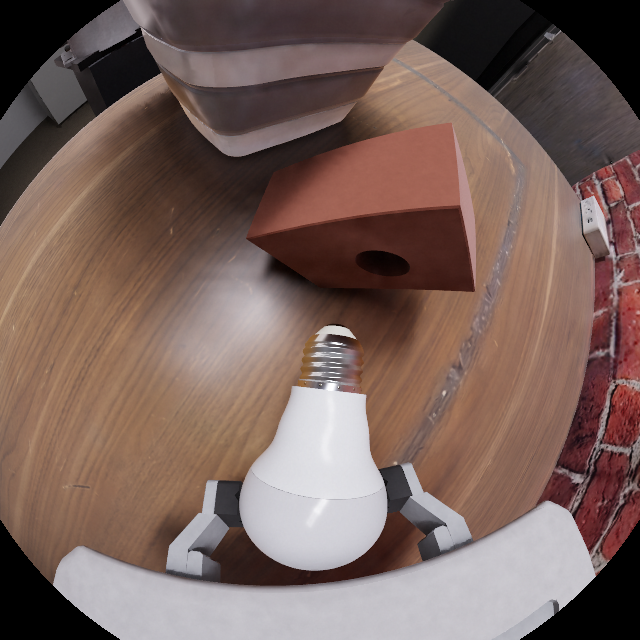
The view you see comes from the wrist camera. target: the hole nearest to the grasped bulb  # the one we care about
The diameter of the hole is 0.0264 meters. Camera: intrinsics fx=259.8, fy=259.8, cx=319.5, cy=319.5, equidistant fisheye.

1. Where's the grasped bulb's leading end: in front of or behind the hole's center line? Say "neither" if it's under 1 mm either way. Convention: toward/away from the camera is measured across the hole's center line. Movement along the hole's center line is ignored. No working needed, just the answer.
in front

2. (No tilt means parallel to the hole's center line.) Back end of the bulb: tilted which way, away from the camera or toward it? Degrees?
Toward the camera, 5.0°

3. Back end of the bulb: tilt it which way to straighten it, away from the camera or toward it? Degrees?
Away from the camera, 5.0°

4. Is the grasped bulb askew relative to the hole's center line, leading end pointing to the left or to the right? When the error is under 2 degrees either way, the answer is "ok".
left

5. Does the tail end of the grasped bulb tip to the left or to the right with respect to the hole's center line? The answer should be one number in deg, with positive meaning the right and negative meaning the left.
6.5

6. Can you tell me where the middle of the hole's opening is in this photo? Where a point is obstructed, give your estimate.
[382, 264]

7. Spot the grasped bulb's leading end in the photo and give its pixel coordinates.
[337, 324]

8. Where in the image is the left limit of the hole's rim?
[354, 258]

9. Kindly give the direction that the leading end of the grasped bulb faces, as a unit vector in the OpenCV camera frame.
[0.13, -0.95, 0.28]

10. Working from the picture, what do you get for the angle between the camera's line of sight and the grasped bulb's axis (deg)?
74.2 degrees

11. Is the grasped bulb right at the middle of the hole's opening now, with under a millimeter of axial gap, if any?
no

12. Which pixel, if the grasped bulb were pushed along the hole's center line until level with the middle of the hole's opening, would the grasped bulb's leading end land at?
[352, 254]

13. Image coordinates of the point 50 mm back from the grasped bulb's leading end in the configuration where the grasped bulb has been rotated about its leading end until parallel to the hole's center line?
[309, 440]

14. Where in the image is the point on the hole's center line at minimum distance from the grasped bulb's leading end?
[369, 333]
